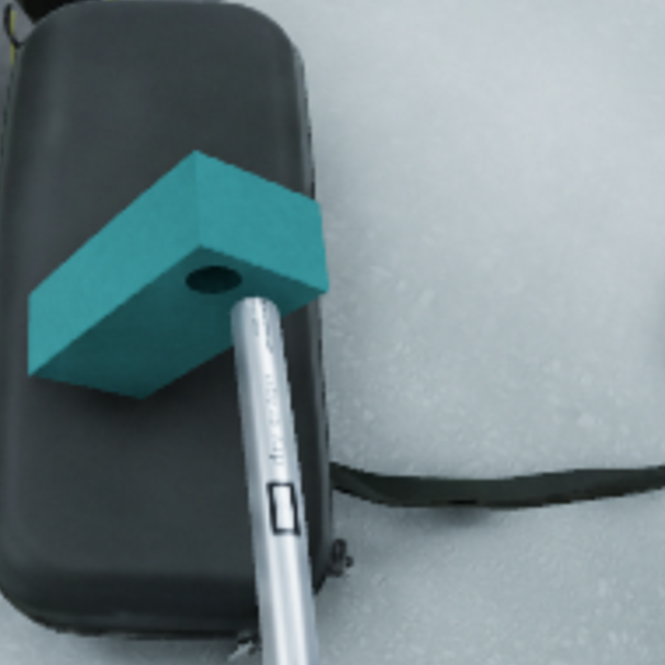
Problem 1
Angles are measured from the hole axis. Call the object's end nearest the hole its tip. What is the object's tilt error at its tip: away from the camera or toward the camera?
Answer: The tip is off by 11.1° away from the camera.
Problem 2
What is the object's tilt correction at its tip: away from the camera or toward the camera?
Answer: The tip needs 11.1° toward the camera.
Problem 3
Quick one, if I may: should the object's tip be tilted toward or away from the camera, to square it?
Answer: Toward
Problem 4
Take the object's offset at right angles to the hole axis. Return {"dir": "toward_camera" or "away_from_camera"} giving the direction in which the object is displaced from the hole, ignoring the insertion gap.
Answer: {"dir": "away_from_camera"}
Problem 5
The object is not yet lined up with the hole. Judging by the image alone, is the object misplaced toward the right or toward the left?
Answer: Toward the right
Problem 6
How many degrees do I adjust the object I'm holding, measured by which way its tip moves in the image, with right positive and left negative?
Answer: 2.2°
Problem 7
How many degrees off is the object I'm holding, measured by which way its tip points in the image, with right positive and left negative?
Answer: -2.2°
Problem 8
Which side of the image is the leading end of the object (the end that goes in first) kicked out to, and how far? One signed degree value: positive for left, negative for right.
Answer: 2.2°
